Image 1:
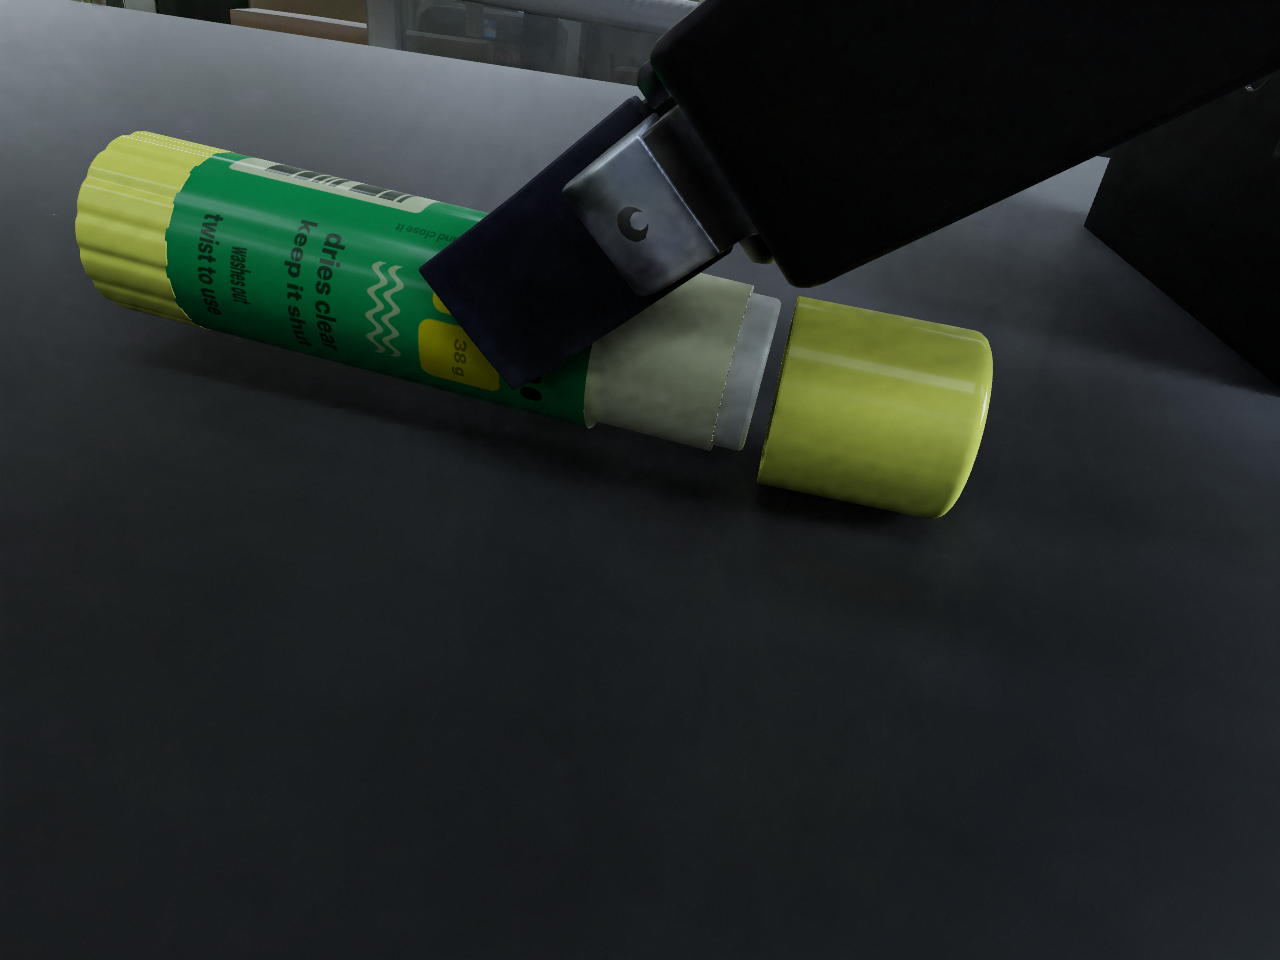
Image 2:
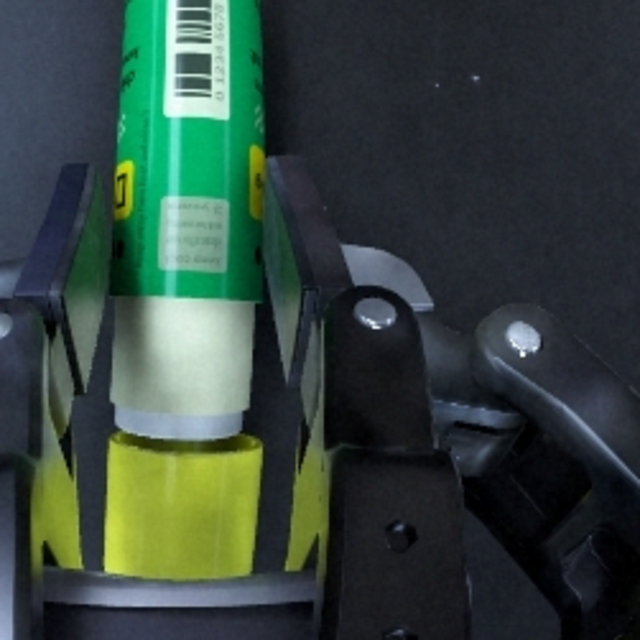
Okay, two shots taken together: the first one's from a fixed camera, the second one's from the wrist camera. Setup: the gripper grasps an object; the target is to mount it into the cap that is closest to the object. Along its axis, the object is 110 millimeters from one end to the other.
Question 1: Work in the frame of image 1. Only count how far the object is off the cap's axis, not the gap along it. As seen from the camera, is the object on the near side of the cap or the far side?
near
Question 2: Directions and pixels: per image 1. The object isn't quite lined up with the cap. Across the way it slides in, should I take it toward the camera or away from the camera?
away
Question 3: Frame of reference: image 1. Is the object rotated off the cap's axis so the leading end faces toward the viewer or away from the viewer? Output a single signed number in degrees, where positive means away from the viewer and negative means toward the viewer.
0
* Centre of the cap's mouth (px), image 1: (777, 390)
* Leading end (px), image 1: (762, 377)
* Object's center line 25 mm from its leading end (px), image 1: (612, 339)
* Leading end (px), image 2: (178, 427)
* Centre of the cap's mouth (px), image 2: (186, 439)
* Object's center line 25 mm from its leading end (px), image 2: (185, 300)
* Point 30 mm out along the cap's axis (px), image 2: (192, 291)
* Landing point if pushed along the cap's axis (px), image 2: (177, 441)
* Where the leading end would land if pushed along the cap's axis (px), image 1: (779, 380)
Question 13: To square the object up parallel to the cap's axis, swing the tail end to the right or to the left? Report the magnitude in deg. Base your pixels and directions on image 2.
Left, 1 degree
